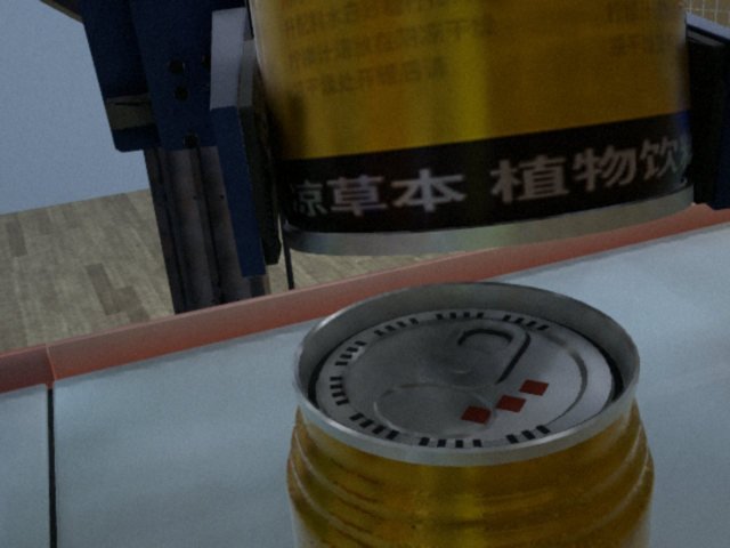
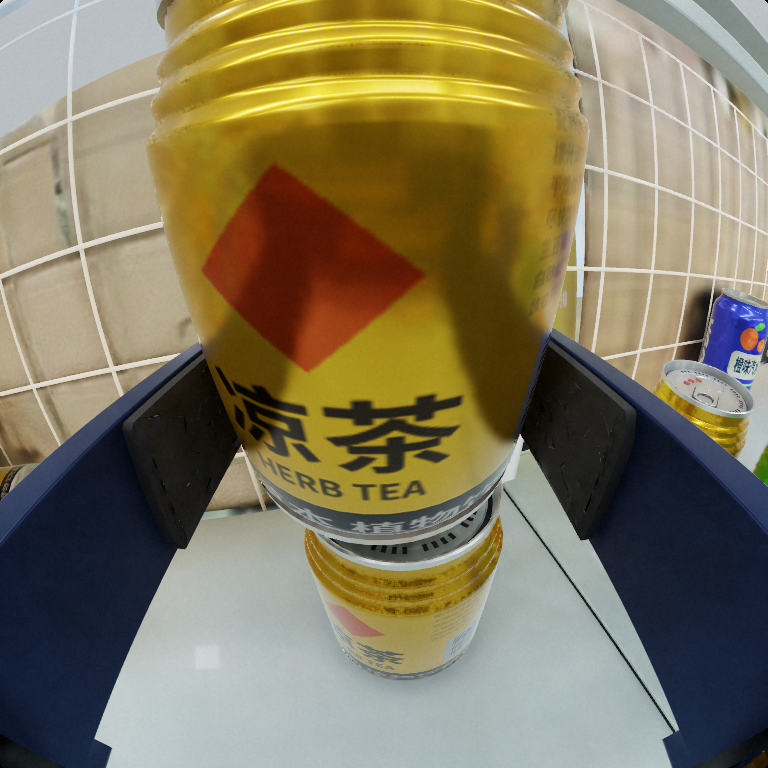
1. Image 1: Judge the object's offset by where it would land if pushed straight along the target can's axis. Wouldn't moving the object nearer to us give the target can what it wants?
Yes
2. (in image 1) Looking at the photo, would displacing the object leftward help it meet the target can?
Yes
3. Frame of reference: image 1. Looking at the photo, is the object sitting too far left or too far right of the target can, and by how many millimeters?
Too far right, 4 mm
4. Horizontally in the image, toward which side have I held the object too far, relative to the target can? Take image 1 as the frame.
The right.
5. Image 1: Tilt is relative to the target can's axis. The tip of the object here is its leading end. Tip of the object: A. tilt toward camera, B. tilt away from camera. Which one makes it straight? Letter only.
B
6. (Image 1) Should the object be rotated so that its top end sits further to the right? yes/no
yes
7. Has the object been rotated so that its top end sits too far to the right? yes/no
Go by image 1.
no
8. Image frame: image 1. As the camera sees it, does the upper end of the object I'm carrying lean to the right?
No
